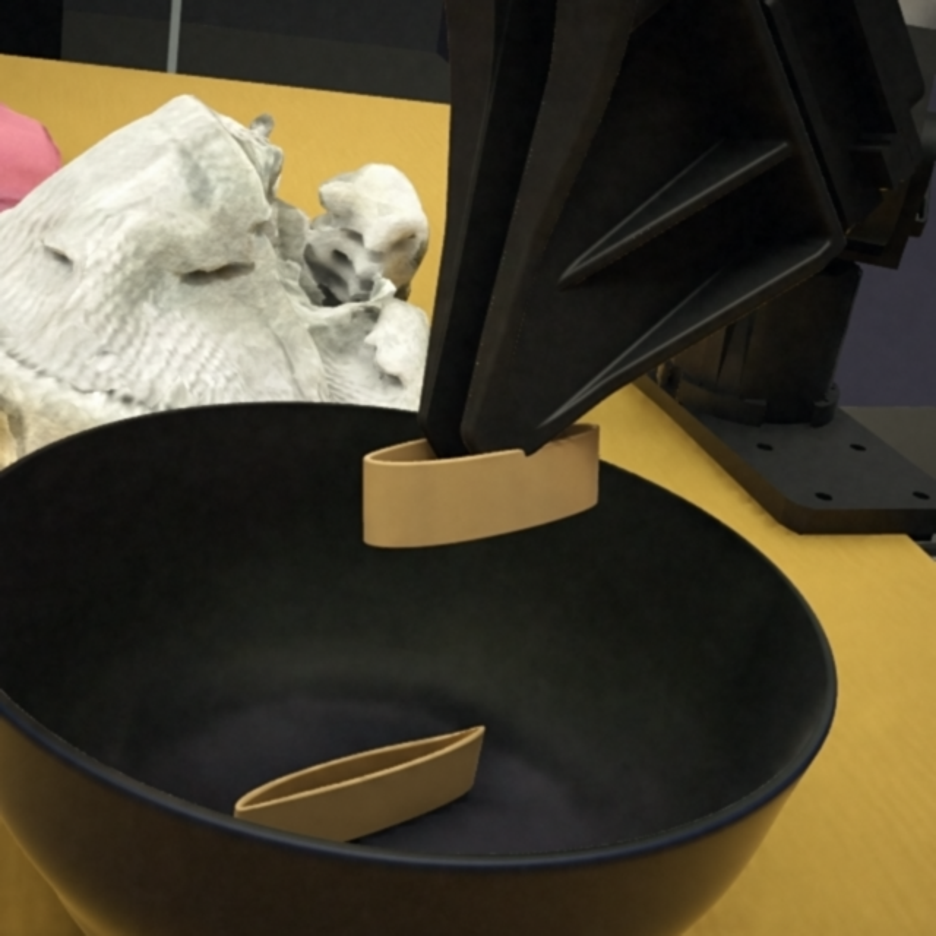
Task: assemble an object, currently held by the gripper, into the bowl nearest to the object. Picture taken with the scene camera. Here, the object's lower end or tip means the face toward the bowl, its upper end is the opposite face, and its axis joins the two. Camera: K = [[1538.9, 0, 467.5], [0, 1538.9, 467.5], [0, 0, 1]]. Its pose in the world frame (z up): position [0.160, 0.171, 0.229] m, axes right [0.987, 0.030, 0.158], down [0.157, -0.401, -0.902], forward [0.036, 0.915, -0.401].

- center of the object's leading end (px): [482, 523]
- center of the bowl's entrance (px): [399, 574]
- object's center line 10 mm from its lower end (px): [483, 471]
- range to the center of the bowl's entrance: 29.8 cm
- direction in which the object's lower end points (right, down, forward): [-0.01, 0.97, 0.25]
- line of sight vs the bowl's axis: 62 degrees
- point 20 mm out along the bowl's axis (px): [414, 481]
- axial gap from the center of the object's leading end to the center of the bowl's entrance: 15 mm
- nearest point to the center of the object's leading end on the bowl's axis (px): [410, 504]
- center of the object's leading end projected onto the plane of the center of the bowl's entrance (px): [469, 593]
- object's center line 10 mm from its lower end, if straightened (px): [491, 475]
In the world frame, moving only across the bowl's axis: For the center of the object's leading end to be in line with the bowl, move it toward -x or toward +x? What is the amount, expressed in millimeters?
-x, 14 mm
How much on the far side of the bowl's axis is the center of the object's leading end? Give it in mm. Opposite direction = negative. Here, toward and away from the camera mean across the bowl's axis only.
-3
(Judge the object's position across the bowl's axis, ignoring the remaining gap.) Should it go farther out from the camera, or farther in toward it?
Farther out from the camera, 3 mm.
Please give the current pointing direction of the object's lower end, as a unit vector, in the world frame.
[0.15, -0.16, -0.98]
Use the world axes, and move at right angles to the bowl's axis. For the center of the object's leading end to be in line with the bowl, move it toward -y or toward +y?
+y
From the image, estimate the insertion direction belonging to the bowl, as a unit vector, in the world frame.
[0.00, 0.00, -1.00]
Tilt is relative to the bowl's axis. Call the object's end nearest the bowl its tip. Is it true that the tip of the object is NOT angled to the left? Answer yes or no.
yes
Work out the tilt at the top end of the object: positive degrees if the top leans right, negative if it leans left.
-9°
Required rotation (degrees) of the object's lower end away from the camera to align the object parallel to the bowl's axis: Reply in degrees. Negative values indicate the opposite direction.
+9
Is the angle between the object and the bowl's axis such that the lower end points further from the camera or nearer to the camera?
nearer
